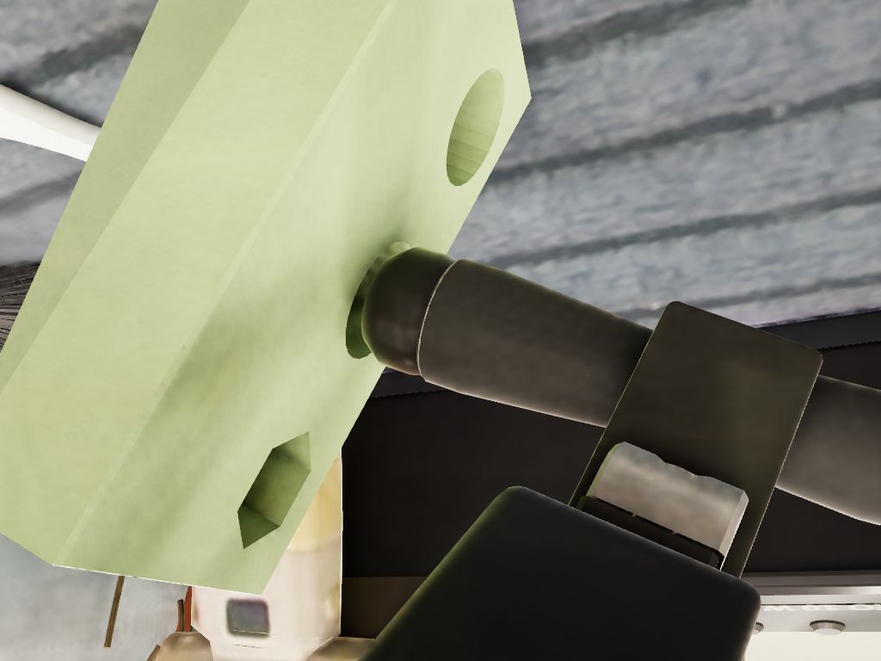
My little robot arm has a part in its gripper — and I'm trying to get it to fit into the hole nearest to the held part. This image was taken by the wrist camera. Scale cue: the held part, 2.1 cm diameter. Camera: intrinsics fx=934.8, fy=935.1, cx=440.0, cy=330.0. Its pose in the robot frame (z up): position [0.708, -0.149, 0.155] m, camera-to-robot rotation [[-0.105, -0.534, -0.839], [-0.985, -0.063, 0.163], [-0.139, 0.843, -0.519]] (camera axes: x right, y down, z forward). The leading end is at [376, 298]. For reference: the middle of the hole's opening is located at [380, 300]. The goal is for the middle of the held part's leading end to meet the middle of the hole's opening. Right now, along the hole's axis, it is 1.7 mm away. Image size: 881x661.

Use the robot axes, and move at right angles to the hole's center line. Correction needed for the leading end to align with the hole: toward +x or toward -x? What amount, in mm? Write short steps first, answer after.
Move toward the bottom of the picture ≈ 0.1 mm, along [-0.45, 0.35, 0.82]
Move away from the viewer ≈ 6.4 mm, along [-0.89, -0.14, -0.43]
x: 0.1 × -0.45 + 6.4 × -0.89 = -5.7 mm
Answer: -x, 5.7 mm
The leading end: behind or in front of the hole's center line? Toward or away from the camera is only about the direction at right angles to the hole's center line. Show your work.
Leading end at [376, 298], hole at [380, 300]
Gap along the axis ≈ 1.7 mm
Pushed straight in, it lands at [368, 294]
Its miss has a component of 14.4 px toward the viewer
Scale that way ≈ 2.26 px/mm
Offset = 14.4 / 2.26 = 6.4 mm
Answer: in front
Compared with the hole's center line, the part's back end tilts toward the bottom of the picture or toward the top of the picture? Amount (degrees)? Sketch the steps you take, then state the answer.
Leading end at [376, 298]
50 mm back along its center line: [665, 389]
If it were straight, that would be at [653, 422]
The difference has a component of 35.1 px toward the top of the picture
At about 6.57 px/mm, that's 35.1 / 6.57 = 5.3 mm
Its back end leans asin(5.3 / 50) = 6° that way, so its leading end points toward the bottom of the picture
Answer: up, 6°
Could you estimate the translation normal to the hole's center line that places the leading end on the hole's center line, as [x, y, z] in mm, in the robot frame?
[-5.8, -0.8, -2.6]
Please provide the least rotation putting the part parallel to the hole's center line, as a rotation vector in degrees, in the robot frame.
[-5, -1, -3]
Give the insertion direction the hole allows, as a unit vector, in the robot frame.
[0.03, 0.93, -0.37]
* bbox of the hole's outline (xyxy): [345, 241, 413, 359]
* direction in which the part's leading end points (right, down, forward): [-0.90, -0.29, 0.32]
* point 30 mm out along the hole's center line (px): [533, 369]
